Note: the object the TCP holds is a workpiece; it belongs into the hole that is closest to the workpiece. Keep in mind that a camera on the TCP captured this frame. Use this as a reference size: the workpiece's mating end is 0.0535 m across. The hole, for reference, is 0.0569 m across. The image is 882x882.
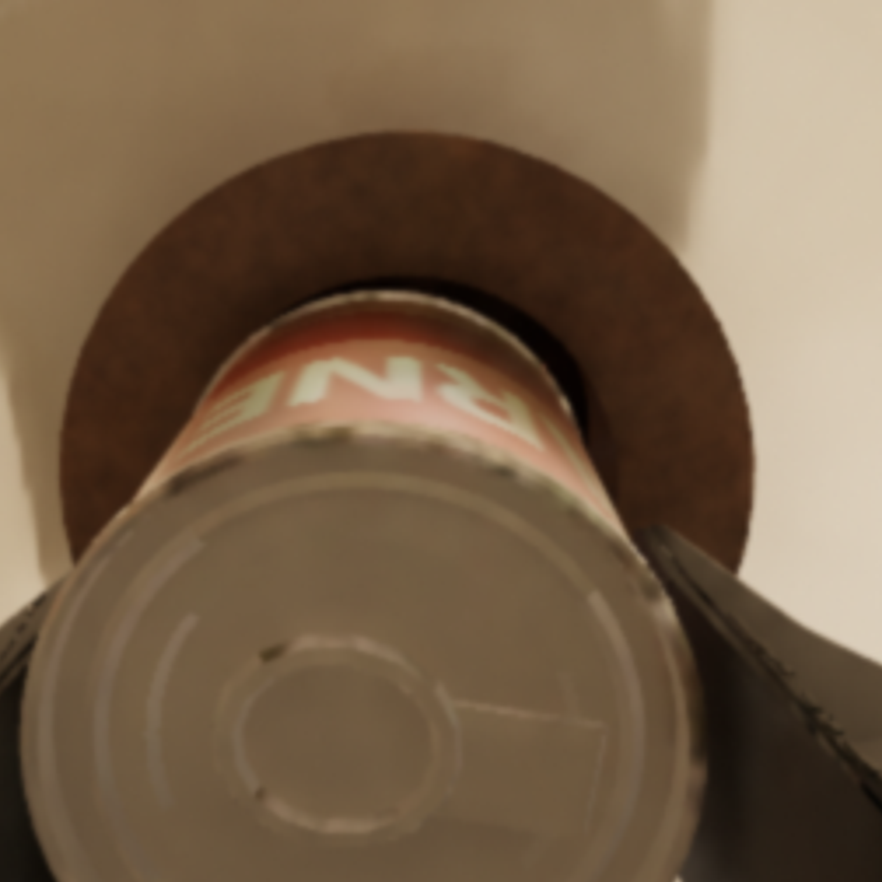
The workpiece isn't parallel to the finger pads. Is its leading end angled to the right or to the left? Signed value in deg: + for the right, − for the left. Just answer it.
0
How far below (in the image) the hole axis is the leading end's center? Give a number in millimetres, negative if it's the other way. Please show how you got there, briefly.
Leading end at [382, 494], hole at [402, 490]
Gap along the axis ≈ 2.6 mm
Pushed straight in, it lands at [383, 489]
Its miss has a component of 0.9 px toward the top of the picture
Scale that way ≈ 7.28 px/mm
Offset = 0.9 / 7.28 = 0.1 mm
Final answer: -0.1
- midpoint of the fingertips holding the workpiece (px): [368, 528]
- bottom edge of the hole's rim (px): [401, 690]
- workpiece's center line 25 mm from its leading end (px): [378, 550]
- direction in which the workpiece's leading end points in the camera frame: [0.04, -0.25, 0.97]
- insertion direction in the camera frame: [0.05, -0.24, 0.97]
